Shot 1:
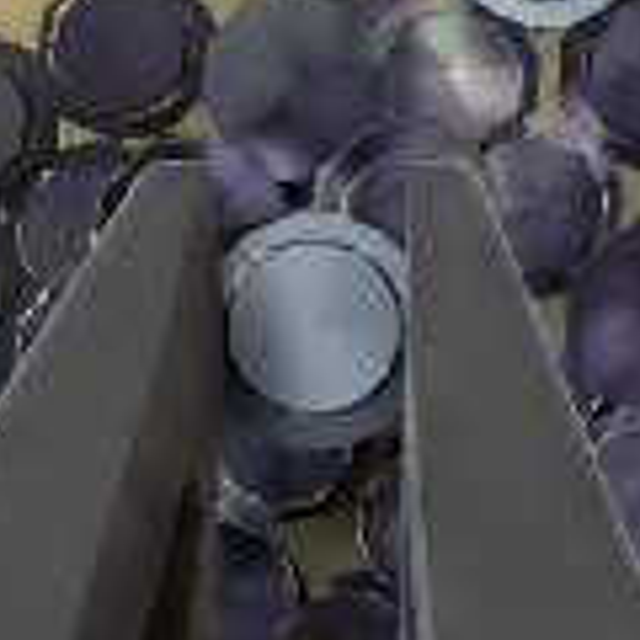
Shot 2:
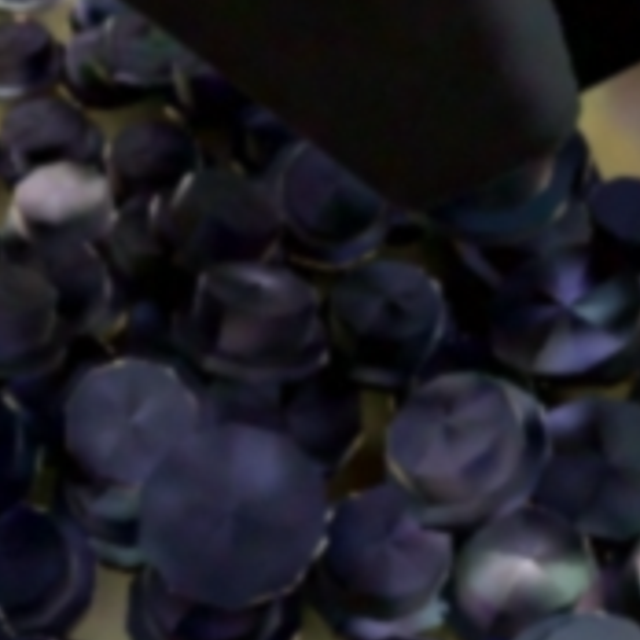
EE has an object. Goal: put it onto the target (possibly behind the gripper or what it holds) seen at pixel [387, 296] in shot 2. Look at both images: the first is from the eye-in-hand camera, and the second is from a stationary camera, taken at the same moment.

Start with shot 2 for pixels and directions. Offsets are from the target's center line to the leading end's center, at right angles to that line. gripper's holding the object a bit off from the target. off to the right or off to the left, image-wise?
to the right

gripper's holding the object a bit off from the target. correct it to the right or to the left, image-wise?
to the left

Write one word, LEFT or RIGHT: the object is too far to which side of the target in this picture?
RIGHT

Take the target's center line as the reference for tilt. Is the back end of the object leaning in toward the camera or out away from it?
toward

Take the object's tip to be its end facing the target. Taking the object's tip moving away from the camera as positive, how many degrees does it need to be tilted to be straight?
-4°

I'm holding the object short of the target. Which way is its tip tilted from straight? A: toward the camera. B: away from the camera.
B

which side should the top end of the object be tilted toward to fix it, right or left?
left

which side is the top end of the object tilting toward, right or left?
right

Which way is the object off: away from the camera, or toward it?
toward

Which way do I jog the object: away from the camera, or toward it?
away
